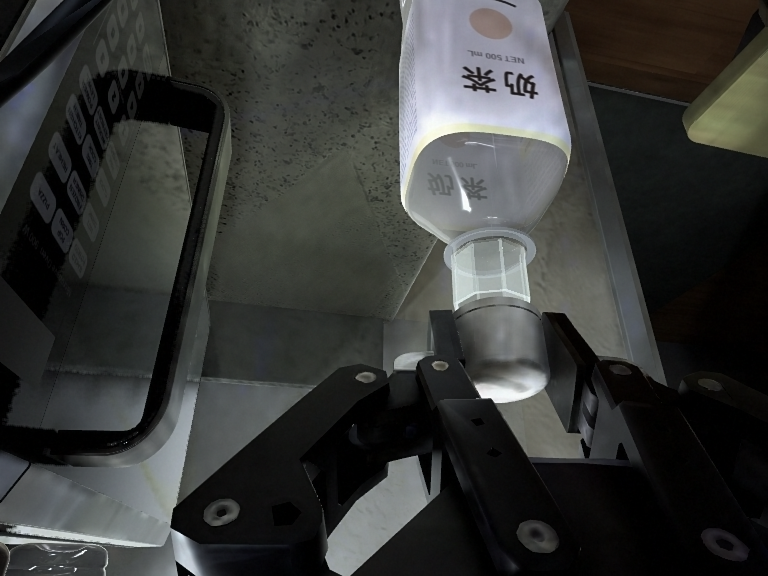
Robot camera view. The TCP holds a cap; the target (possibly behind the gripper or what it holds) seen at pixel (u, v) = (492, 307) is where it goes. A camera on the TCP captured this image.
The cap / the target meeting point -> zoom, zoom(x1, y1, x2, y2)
zoom(420, 260, 580, 420)
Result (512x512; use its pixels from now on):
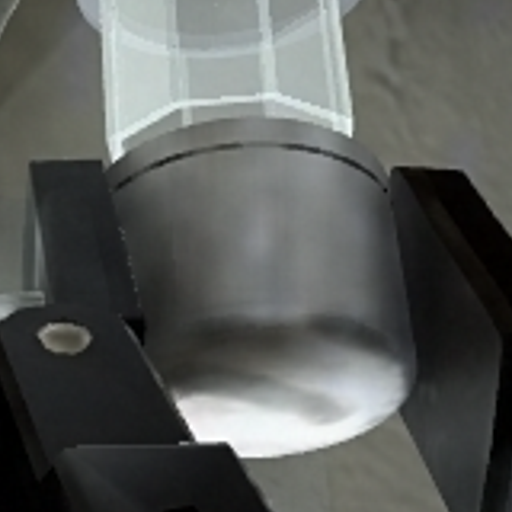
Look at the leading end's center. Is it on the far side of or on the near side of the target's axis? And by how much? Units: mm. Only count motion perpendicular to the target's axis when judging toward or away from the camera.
Far side, 2.5 mm
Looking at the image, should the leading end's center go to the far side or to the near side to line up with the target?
Near side
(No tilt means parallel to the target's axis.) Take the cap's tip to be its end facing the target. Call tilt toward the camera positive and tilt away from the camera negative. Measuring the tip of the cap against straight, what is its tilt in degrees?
-7°
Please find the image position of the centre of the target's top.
(231, 151)
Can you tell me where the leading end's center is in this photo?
(236, 199)
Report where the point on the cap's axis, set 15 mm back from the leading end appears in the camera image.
(249, 329)
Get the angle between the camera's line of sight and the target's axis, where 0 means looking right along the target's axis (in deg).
64°
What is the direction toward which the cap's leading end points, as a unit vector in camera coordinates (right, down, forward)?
[0.04, -0.82, 0.58]
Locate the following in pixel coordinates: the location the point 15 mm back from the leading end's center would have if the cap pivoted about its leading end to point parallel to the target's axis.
(249, 336)
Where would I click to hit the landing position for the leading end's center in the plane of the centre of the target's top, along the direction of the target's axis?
(232, 161)
